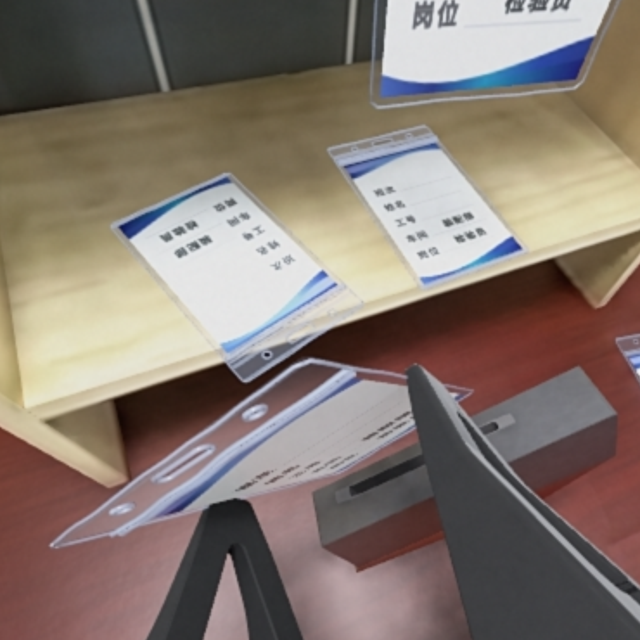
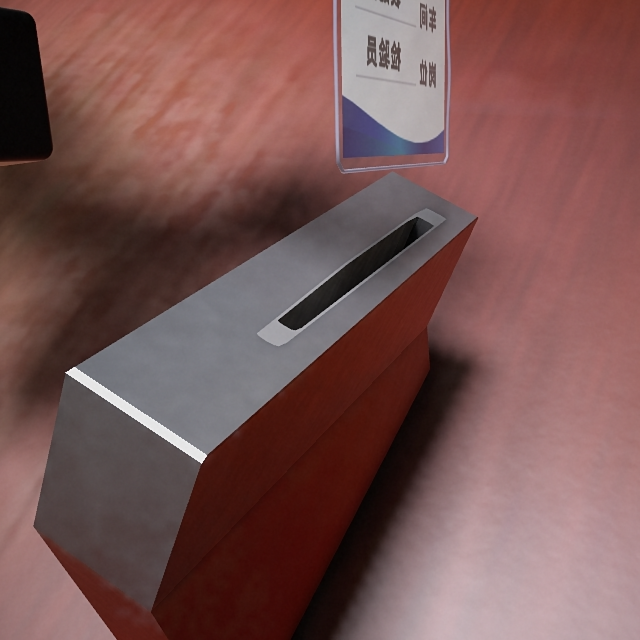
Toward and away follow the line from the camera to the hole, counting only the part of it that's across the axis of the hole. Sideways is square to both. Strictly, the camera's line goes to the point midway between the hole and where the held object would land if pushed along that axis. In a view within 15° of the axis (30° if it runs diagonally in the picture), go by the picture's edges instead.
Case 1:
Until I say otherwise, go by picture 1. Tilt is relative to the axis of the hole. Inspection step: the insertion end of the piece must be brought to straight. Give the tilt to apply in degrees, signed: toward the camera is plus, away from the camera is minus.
24°
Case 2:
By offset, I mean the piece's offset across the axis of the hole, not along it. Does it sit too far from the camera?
No.
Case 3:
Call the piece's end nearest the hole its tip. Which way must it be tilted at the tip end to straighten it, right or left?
left
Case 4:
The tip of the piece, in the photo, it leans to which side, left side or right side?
right
